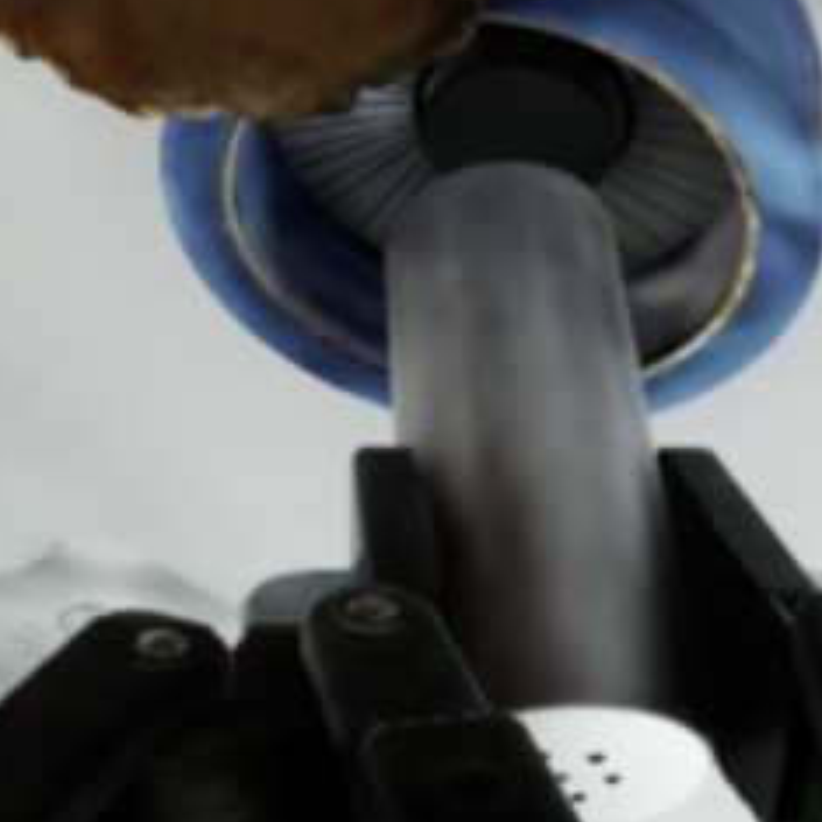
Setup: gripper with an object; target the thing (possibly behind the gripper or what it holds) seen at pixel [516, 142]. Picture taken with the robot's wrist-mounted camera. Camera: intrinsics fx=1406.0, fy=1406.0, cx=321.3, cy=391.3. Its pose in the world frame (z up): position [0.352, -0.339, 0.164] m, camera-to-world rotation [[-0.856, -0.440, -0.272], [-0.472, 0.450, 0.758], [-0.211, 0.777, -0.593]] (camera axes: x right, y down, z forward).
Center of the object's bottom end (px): (498, 248)
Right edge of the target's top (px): (618, 160)
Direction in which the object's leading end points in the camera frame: [0.00, -0.76, 0.64]
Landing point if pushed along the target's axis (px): (516, 150)
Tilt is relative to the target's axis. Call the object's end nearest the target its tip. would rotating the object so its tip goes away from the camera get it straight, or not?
no
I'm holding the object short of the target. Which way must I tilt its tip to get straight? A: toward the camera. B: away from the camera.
A
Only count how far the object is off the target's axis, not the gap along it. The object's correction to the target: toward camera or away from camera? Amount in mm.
Toward camera, 1.5 mm.
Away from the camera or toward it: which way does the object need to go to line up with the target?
toward
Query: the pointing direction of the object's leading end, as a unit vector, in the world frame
[0.16, 0.14, -0.98]
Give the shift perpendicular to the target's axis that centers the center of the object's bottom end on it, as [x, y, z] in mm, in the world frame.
[0.9, -1.3, 0.0]
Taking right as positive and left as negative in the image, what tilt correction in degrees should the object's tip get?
12°
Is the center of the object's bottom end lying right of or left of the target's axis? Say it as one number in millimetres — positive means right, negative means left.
0.2
